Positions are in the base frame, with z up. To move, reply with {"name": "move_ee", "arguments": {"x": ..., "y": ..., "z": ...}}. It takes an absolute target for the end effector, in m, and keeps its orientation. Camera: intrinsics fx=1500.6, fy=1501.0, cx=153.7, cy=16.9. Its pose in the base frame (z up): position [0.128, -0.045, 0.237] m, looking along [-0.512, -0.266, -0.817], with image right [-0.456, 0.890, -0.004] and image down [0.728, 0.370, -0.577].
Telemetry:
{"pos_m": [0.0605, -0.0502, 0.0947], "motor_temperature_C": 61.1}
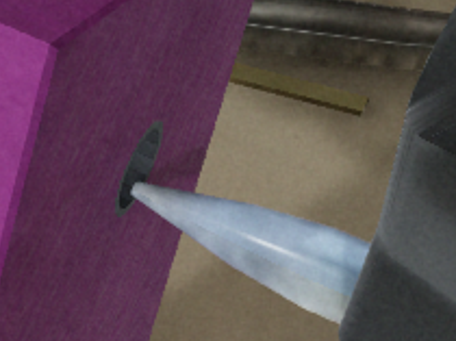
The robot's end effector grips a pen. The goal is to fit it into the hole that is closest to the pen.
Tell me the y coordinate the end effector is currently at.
-0.0502 m
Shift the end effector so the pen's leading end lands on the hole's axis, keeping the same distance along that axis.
{"name": "move_ee", "arguments": {"x": 0.0587, "y": -0.0502, "z": 0.0958}}
